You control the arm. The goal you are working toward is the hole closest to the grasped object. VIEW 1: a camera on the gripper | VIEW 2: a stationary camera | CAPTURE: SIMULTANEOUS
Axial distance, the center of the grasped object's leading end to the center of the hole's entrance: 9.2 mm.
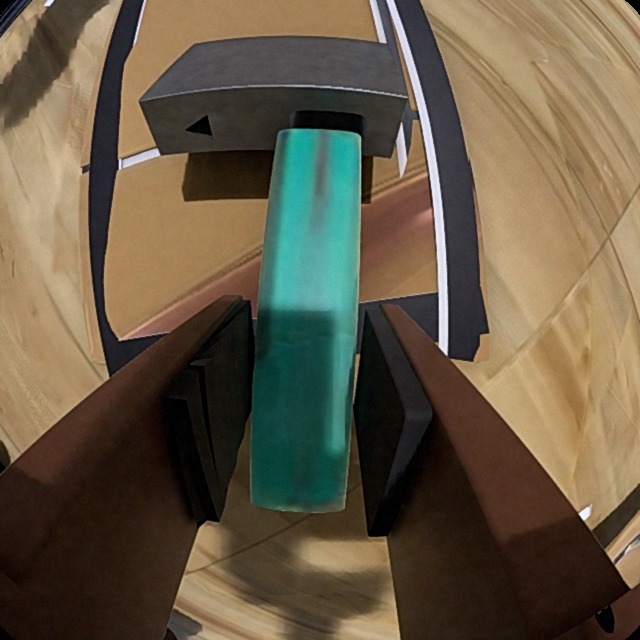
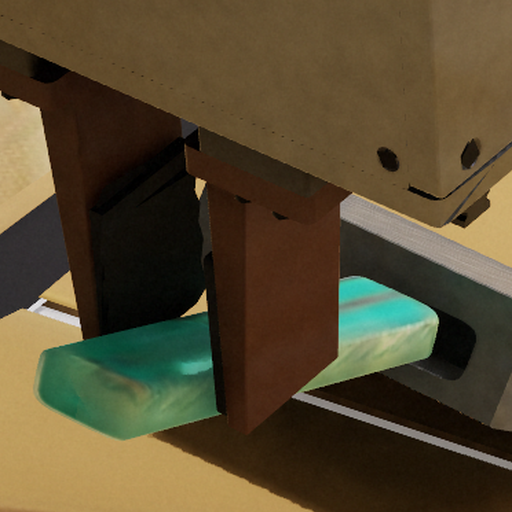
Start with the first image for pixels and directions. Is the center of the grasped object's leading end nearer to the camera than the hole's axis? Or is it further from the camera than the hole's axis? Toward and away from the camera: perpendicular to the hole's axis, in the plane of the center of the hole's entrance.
nearer

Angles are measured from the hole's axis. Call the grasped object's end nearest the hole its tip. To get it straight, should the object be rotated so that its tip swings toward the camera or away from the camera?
Away from the camera

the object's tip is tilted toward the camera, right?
yes
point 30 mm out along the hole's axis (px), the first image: (324, 194)
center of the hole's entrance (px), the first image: (328, 127)
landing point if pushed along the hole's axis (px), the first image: (321, 120)
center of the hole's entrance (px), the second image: (421, 335)
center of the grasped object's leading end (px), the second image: (393, 315)
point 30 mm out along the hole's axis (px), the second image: (344, 320)
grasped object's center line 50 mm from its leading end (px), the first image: (307, 315)

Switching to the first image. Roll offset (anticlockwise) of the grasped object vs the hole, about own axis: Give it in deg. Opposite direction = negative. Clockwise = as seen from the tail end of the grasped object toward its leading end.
0
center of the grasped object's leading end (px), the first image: (319, 137)

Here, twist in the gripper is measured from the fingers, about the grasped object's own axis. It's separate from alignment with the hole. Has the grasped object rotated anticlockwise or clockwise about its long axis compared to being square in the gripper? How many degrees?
clockwise, 1 degree

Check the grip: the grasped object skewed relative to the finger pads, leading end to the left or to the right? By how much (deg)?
0 degrees
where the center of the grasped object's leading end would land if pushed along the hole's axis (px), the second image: (416, 320)

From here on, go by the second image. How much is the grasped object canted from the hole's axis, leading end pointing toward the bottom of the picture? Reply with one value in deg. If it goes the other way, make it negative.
-15

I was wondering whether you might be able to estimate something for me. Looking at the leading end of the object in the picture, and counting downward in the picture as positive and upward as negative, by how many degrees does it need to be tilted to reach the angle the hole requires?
+15°
